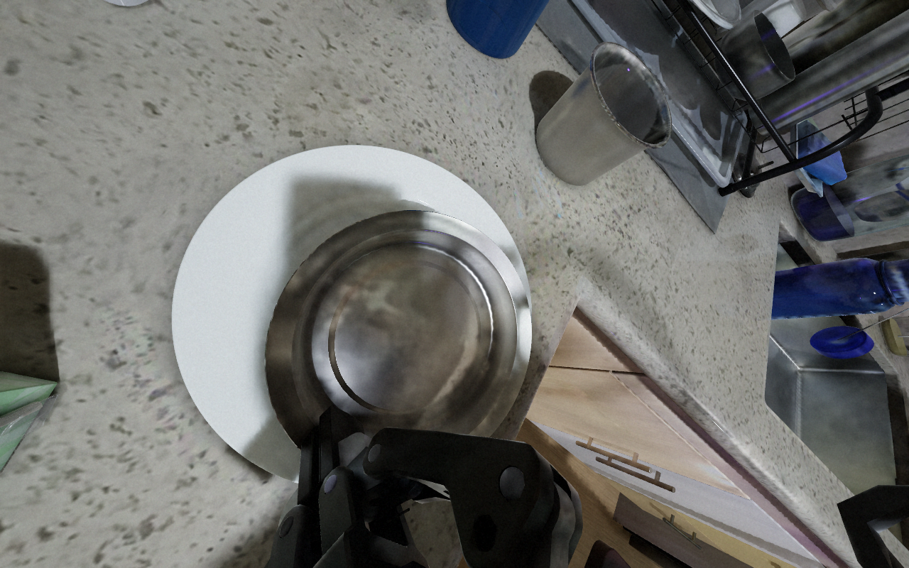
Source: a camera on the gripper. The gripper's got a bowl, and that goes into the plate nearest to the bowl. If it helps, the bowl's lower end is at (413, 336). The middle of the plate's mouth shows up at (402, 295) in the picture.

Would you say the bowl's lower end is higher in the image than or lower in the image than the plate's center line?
lower
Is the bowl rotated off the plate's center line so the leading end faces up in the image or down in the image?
up
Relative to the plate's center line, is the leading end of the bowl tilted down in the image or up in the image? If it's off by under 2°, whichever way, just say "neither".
up
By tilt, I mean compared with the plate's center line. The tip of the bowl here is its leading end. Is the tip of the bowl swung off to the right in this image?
No.
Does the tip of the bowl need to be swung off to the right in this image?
Yes.
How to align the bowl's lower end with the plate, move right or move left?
left
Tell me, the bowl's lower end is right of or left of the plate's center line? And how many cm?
0.47 cm right
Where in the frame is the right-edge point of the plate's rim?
(527, 305)
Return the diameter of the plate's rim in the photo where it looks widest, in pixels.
321
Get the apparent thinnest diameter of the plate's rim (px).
314
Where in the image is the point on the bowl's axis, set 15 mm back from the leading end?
(422, 340)
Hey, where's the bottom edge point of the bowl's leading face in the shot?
(404, 434)
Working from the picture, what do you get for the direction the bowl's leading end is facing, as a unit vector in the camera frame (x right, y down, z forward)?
[-0.45, 0.00, 0.89]
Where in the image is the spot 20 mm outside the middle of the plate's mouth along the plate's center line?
(409, 290)
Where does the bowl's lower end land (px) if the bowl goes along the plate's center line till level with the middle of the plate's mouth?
(407, 337)
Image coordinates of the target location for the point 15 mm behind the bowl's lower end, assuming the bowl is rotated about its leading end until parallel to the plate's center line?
(421, 335)
